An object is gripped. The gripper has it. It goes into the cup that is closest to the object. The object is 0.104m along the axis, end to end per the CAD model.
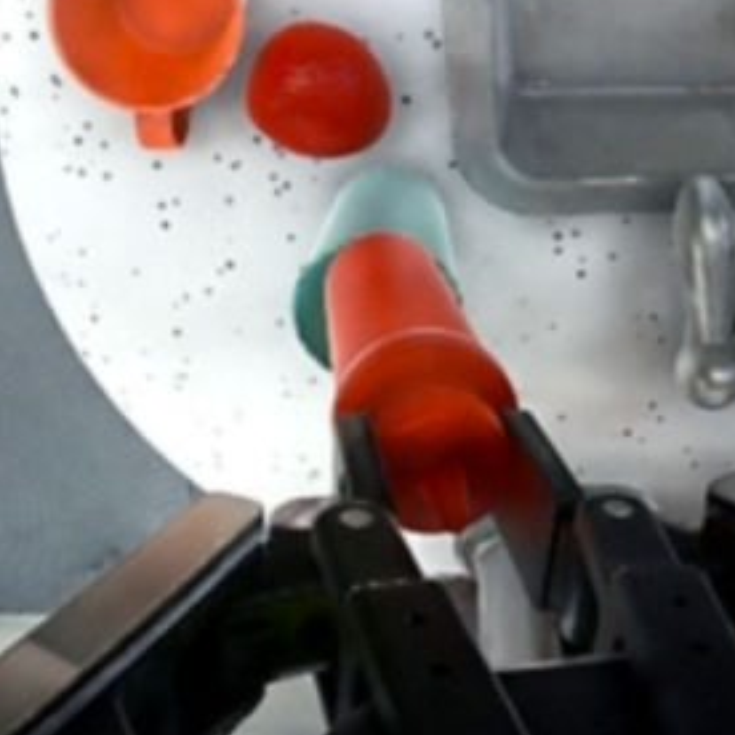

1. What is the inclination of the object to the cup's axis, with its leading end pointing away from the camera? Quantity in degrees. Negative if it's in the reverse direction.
7
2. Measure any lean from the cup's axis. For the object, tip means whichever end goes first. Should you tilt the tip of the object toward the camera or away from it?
toward
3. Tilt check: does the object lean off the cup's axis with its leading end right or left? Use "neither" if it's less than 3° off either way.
Left
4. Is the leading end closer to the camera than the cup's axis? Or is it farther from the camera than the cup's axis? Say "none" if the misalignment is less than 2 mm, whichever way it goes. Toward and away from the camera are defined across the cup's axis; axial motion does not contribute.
Closer
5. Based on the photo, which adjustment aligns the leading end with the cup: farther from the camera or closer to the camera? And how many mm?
11.7 mm farther
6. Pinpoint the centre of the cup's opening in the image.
x=376, y=315
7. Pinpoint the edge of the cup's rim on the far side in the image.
x=367, y=383
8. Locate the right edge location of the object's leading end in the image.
x=438, y=289
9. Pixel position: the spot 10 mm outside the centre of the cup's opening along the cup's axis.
x=374, y=334
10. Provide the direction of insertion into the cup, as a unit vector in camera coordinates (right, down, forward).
[0.18, -0.50, 0.85]
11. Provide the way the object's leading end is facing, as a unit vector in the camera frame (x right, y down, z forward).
[0.01, -0.41, 0.91]
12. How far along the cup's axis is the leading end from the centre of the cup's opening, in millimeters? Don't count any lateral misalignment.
3.8 mm
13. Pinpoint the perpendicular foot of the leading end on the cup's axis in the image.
x=375, y=322
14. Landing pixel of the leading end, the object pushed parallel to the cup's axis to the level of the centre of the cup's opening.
x=382, y=279
